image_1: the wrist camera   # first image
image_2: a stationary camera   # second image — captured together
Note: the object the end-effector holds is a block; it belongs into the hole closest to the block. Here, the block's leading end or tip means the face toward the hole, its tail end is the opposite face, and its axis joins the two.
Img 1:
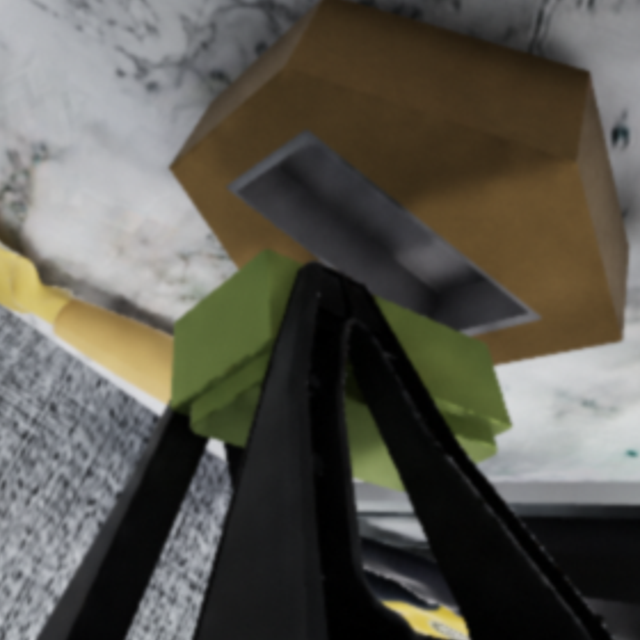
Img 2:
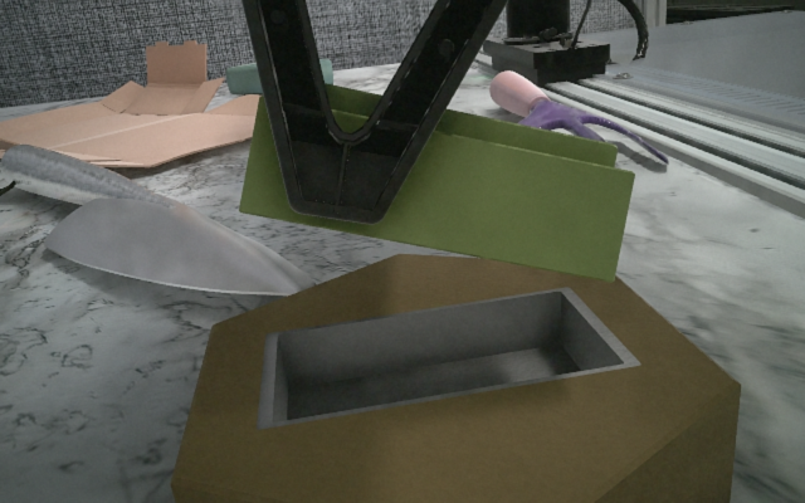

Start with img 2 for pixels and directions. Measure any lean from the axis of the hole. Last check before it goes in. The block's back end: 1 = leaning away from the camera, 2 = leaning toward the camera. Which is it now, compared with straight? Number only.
1

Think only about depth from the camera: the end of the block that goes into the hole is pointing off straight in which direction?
Toward the camera

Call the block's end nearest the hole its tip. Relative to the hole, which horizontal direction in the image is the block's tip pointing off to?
Left

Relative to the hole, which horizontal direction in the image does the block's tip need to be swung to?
Right

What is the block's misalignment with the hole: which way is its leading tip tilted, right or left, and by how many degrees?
Left, 16 degrees

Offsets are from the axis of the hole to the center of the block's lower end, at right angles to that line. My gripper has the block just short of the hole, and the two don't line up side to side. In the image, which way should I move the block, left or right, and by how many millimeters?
Right, 1.1 mm

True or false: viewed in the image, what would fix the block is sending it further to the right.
True

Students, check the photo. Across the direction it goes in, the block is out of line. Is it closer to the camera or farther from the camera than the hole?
Closer

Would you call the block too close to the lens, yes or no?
Yes
